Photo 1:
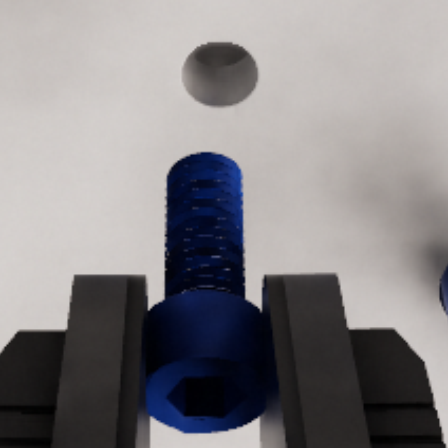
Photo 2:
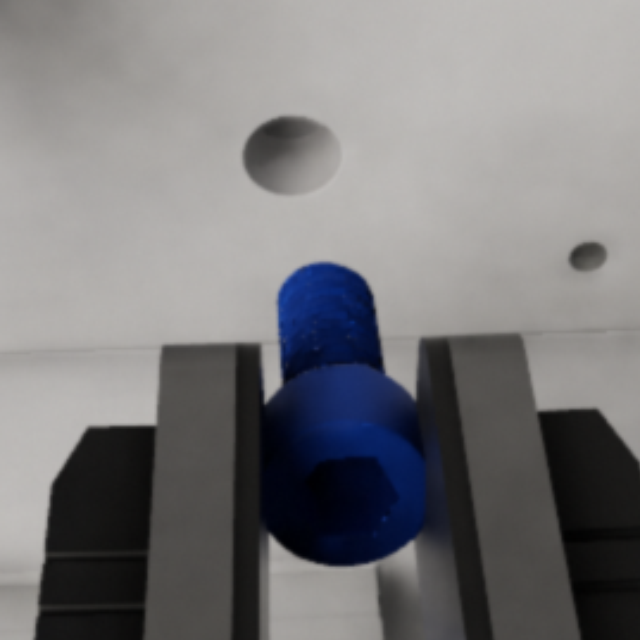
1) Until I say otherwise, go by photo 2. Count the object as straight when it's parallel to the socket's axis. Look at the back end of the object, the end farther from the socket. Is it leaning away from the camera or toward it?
Toward it
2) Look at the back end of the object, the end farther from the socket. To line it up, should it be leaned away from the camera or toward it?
Away
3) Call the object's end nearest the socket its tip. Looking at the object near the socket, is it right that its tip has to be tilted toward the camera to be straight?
Yes
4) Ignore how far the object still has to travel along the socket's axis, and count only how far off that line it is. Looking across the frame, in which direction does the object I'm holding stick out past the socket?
To the right.
